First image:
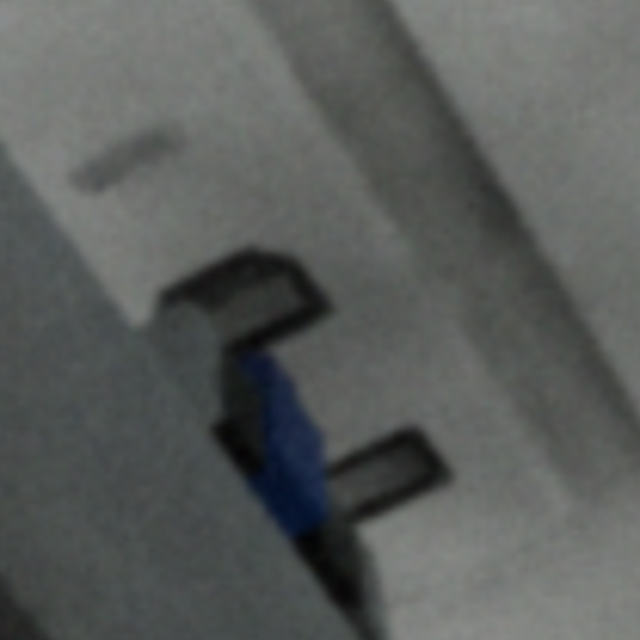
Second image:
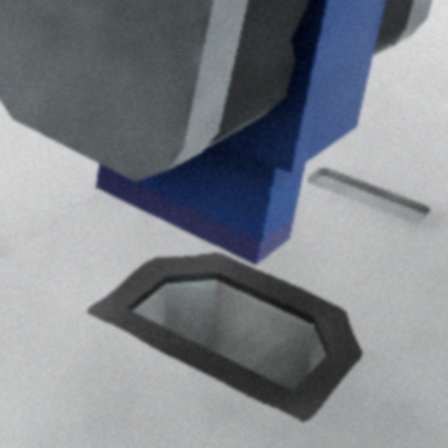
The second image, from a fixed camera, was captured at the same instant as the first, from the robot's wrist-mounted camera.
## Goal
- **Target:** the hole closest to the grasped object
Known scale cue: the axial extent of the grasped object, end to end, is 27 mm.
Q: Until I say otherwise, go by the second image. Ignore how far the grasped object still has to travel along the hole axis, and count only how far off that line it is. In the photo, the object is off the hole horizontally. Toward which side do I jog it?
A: The right side
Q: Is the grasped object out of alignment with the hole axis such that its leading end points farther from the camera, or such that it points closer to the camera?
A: Closer
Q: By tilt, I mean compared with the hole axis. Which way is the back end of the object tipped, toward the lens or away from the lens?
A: Away from the lens
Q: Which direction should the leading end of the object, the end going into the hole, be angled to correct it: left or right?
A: right
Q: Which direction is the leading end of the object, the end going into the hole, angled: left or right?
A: left
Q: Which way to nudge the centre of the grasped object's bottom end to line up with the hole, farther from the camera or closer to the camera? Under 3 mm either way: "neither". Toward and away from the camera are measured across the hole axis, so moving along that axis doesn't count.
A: neither
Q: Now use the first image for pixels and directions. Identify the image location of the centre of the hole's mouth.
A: x=233, y=310
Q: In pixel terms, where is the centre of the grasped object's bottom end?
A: x=227, y=395
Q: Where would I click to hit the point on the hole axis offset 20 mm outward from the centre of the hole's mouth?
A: x=230, y=404
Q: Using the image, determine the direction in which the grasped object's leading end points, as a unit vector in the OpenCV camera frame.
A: [0.01, -0.30, 0.95]
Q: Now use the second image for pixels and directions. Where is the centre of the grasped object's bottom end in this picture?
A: x=197, y=208
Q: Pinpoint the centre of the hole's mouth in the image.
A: x=236, y=320
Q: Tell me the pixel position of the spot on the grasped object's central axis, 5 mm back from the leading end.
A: x=206, y=159
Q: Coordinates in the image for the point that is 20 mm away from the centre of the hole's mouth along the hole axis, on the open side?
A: x=248, y=135
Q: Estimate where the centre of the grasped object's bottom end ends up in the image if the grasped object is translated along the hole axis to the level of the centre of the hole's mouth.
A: x=191, y=326
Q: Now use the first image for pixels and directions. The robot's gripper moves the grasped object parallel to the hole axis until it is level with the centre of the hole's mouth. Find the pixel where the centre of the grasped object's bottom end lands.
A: x=229, y=335
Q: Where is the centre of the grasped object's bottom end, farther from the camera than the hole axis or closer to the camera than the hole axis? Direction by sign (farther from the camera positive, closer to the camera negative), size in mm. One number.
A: +4.3
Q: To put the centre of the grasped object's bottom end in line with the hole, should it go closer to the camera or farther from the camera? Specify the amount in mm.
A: Closer, 4.3 mm
